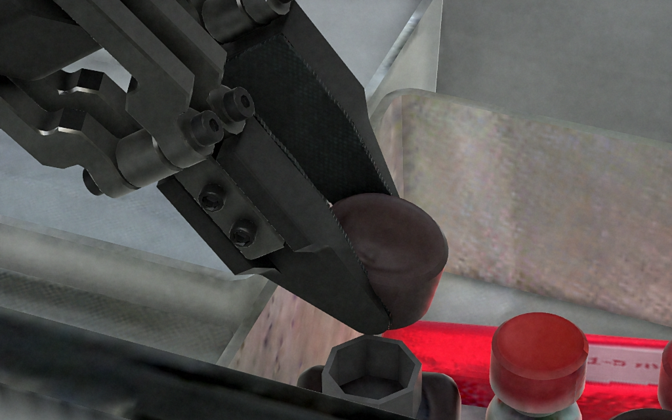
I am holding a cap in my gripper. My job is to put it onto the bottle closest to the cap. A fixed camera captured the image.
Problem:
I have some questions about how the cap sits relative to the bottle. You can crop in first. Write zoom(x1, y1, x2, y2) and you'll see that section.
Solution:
zoom(210, 130, 500, 420)
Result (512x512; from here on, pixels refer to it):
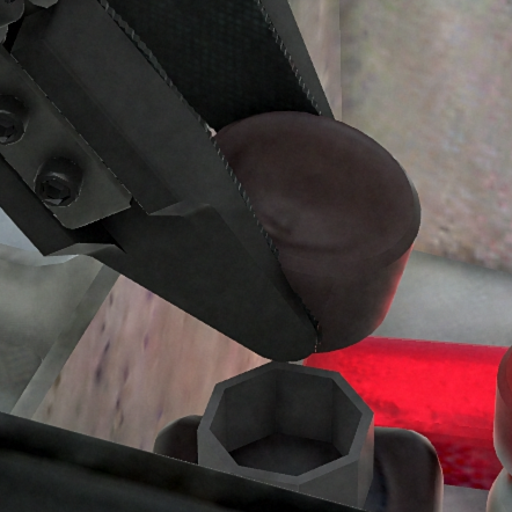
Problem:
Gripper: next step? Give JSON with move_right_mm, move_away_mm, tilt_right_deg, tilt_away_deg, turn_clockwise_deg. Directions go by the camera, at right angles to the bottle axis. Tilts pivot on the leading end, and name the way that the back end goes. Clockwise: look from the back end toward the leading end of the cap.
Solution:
{"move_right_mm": 0.3, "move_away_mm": -0.3, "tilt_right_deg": -14, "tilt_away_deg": 4, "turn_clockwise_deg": 0}
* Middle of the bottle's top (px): (286, 421)
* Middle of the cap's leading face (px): (282, 272)
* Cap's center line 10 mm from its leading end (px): (302, 216)
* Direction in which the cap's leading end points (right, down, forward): [-0.23, 0.70, 0.68]
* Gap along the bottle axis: 25.2 mm
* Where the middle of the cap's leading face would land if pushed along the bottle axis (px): (283, 419)
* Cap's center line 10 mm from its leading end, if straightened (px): (282, 210)
